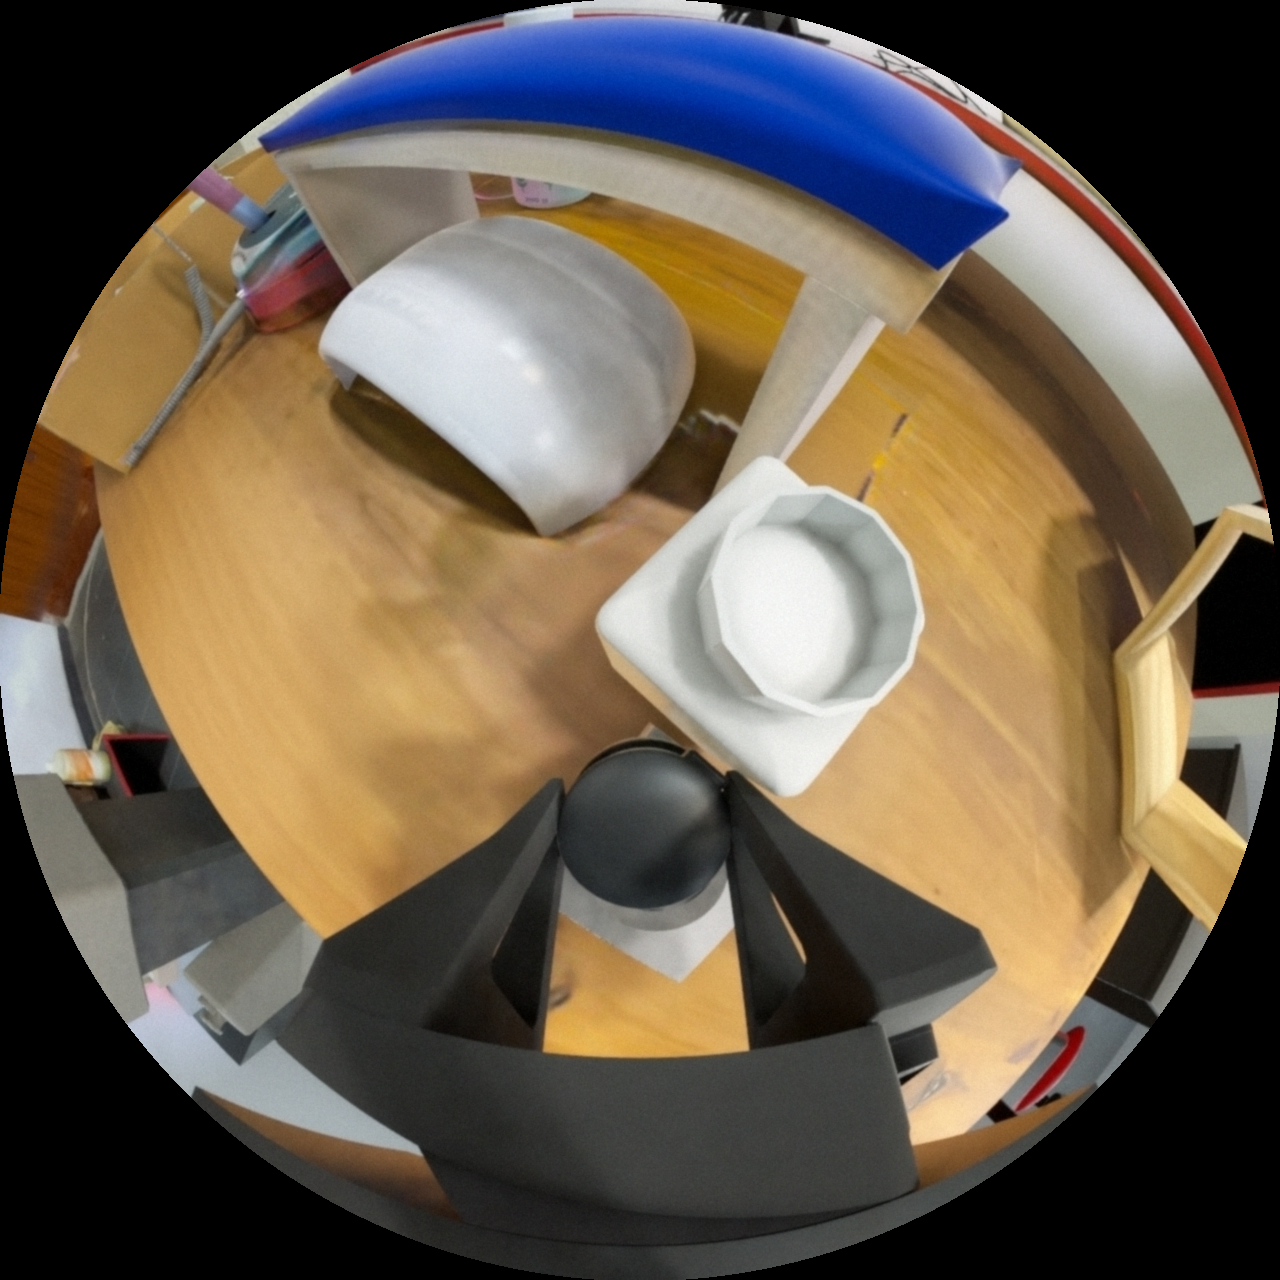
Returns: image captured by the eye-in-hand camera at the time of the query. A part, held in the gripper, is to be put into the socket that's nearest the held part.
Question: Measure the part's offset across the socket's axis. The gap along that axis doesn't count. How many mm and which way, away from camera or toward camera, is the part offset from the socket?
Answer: 26 mm toward the camera.
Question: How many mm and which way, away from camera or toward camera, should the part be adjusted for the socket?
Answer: 26 mm away from the camera.
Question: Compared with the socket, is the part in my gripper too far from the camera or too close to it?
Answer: It's too close to the camera.
